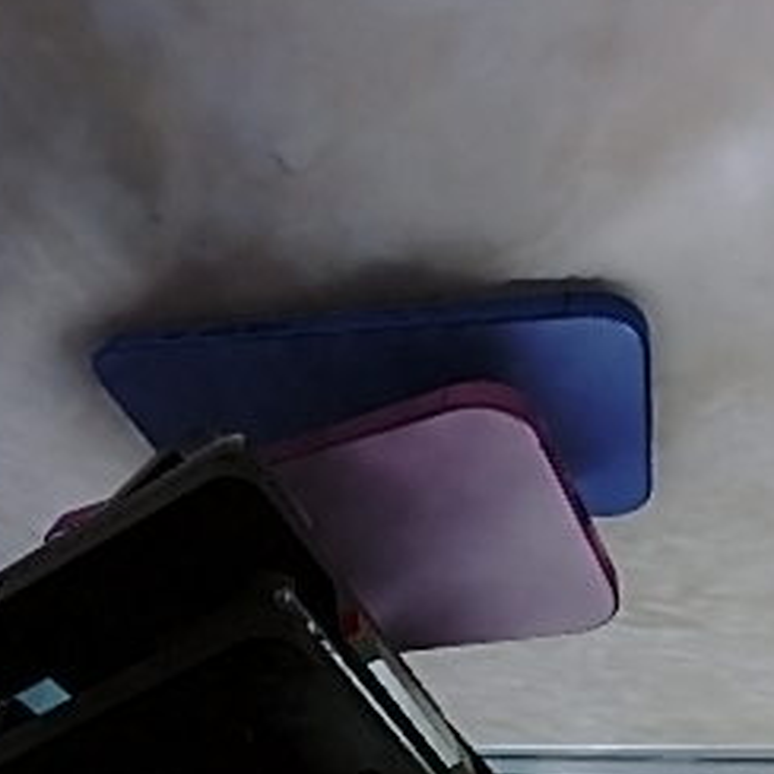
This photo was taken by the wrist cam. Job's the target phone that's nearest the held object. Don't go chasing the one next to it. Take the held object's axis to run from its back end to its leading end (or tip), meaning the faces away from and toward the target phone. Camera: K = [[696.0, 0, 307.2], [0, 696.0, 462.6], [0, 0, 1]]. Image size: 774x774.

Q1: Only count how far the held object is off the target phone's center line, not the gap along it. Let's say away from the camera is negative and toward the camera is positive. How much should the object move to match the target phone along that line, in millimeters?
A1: +16.7 mm

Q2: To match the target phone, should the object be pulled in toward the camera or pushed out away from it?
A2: Pulled in

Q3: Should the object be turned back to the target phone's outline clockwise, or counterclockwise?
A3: clockwise

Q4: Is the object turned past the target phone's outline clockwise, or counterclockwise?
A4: counterclockwise

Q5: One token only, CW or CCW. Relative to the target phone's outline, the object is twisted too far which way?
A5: CCW

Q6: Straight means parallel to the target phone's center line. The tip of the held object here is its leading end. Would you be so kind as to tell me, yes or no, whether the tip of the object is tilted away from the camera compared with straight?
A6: Yes

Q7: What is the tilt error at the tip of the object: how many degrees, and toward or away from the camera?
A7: 13° away from the camera
